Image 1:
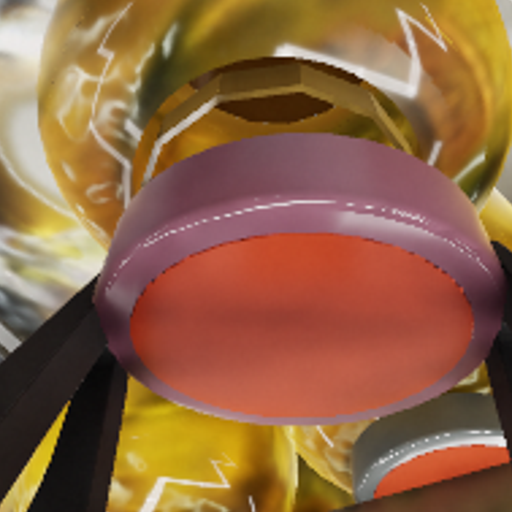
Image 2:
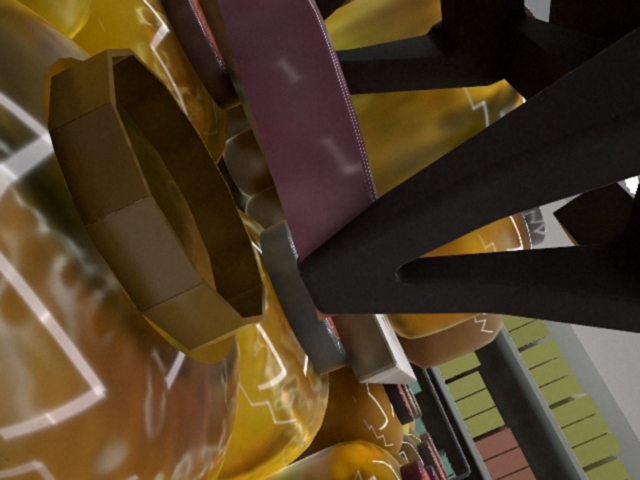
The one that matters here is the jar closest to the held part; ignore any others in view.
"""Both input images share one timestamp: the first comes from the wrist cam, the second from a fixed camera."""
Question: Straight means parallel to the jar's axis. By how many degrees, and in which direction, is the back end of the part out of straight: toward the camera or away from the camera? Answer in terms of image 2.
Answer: 5°, away from the camera
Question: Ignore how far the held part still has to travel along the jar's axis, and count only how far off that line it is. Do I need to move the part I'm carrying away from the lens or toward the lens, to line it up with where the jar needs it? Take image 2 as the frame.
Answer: I need to move it toward the lens.
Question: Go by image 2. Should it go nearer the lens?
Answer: Yes
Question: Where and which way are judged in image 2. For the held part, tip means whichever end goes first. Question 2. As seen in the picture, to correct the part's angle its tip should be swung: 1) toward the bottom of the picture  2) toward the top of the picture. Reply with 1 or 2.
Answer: 1
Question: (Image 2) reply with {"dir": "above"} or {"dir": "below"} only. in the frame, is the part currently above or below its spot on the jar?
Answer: {"dir": "below"}
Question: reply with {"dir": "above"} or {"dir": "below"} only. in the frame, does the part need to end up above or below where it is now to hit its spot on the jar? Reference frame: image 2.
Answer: {"dir": "above"}
